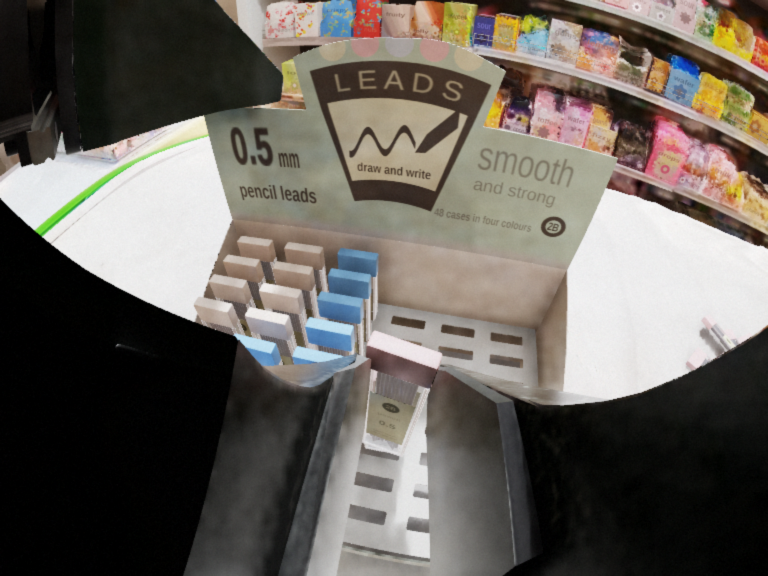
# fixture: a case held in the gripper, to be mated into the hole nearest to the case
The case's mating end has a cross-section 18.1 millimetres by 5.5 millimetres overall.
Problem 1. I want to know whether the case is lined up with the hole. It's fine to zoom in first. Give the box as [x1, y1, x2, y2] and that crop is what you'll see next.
[320, 360, 450, 490]
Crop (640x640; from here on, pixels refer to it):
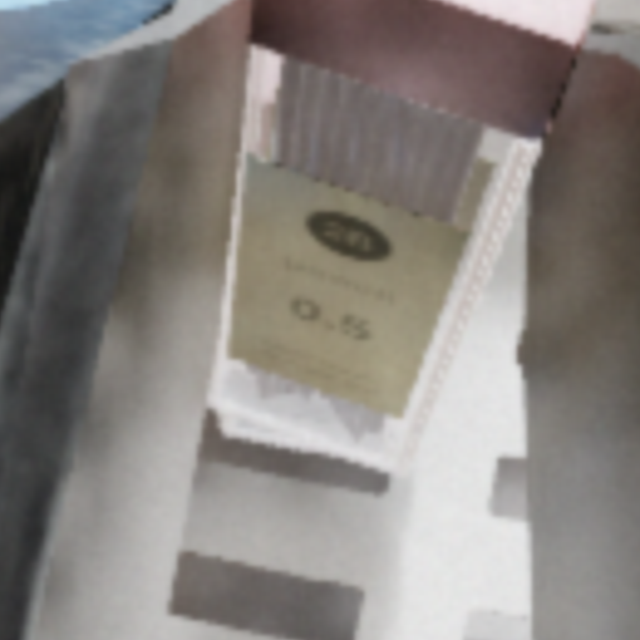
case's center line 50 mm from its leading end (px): (372, 156)
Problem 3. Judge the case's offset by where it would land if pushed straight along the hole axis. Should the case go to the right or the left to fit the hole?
It should go to the left.
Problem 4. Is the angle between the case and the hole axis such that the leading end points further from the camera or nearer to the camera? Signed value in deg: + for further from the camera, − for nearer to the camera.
1
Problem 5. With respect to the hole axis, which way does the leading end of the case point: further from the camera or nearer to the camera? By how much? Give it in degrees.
further, 1 deg
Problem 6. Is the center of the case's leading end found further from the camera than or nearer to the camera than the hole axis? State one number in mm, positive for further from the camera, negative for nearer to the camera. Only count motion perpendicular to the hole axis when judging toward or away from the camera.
1.6
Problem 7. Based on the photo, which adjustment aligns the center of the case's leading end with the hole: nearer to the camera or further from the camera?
nearer
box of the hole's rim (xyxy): [184, 398, 395, 493]
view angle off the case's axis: 19 deg
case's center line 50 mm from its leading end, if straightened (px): (328, 137)
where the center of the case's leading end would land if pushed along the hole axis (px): (312, 429)
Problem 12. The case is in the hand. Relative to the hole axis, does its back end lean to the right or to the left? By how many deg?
right, 3 deg
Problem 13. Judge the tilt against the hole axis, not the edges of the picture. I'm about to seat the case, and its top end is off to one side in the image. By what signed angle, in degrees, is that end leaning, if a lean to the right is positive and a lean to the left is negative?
3°
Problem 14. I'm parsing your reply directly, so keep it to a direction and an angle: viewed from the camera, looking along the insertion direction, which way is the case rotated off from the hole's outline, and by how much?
clockwise 8°
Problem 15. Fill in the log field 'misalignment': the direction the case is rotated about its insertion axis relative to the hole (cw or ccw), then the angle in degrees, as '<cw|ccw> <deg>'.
cw 8
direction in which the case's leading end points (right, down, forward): [-0.07, 0.67, 0.74]
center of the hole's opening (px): (289, 446)
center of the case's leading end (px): (312, 416)
